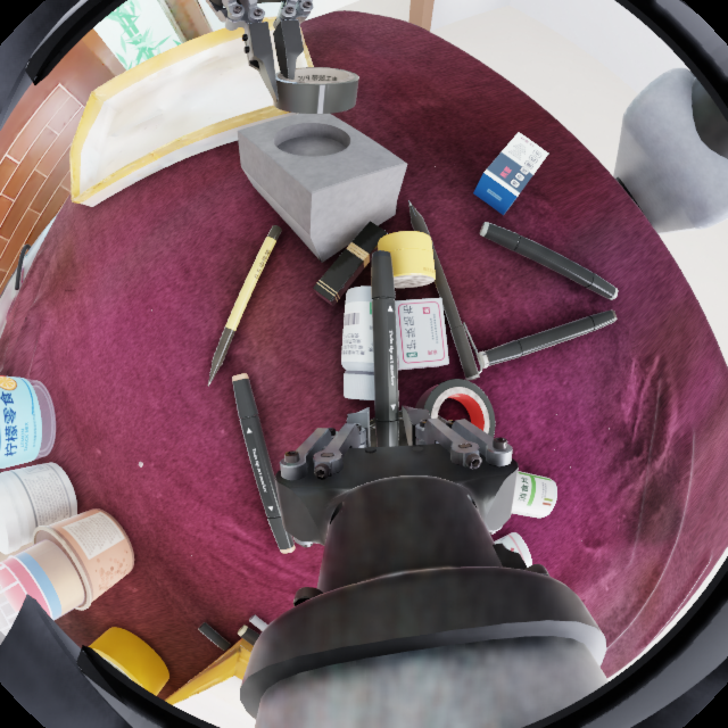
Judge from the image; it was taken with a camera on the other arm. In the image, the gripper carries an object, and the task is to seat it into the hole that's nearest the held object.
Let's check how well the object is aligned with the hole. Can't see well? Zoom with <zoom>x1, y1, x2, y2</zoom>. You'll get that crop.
<zoom>260, 70, 390, 200</zoom>
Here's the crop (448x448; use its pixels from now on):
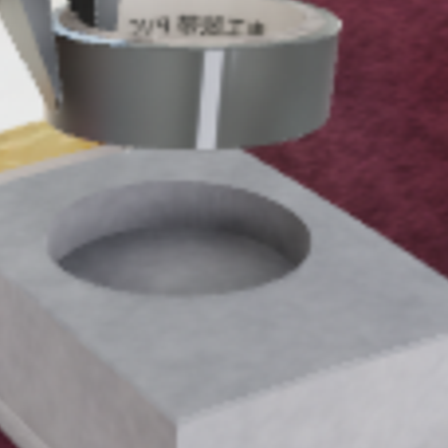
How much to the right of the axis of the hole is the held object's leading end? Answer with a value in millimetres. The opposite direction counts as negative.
-0.1
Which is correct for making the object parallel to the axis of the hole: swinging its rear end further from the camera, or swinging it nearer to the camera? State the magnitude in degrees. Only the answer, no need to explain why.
Nearer, 4°
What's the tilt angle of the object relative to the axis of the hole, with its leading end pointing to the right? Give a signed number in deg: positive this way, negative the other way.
1
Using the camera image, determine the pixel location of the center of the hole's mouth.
(178, 233)
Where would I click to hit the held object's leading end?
(186, 108)
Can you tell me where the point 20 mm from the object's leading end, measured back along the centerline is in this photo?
(191, 20)
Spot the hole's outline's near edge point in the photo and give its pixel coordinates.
(174, 296)
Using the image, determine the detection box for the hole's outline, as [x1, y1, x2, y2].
[43, 180, 311, 296]
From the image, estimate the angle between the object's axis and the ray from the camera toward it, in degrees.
72°
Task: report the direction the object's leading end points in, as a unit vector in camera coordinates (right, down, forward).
[-0.12, 0.46, 0.88]
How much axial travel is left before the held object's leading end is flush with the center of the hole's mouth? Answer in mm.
30.6 mm
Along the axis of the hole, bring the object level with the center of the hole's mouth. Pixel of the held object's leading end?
(177, 231)
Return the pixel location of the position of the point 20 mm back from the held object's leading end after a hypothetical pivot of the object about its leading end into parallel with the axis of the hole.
(193, 22)
